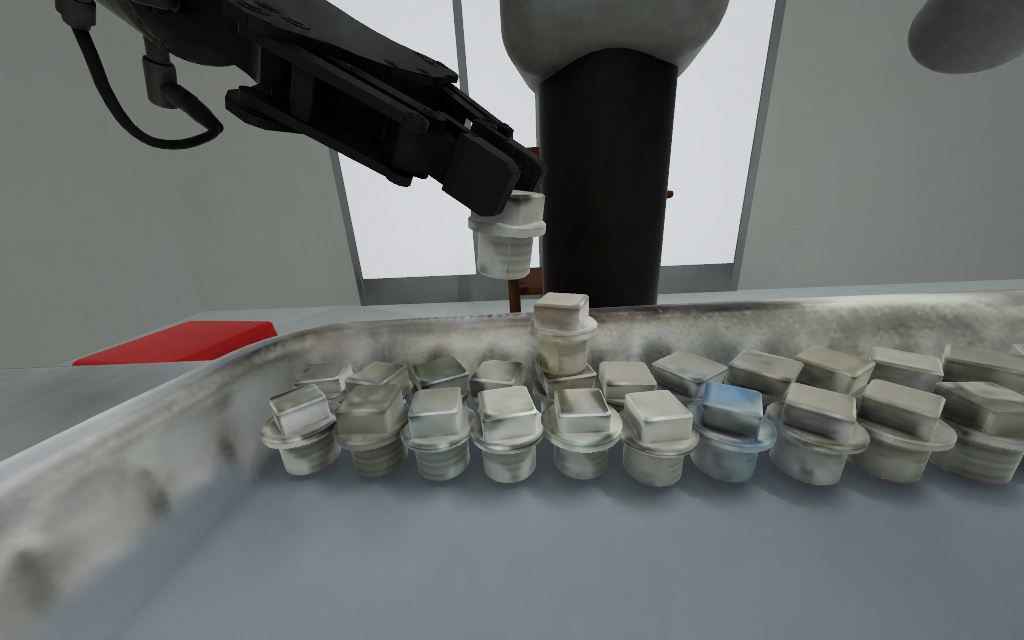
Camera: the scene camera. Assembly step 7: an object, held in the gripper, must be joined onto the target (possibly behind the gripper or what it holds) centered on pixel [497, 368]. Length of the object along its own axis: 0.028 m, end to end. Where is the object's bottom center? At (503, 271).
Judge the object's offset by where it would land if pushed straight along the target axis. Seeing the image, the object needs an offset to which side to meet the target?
The left

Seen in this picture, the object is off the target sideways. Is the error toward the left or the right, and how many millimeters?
Toward the right, 4.7 mm

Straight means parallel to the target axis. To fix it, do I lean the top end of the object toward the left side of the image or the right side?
Left side

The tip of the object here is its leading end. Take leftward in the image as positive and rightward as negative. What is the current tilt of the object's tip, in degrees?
8°

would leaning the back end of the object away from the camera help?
yes

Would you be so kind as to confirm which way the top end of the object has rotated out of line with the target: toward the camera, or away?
Toward
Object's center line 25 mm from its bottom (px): (508, 202)
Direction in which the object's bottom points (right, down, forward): [-0.08, 0.90, 0.42]
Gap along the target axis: 40.4 mm
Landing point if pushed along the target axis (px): (509, 368)
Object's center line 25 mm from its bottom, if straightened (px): (498, 201)
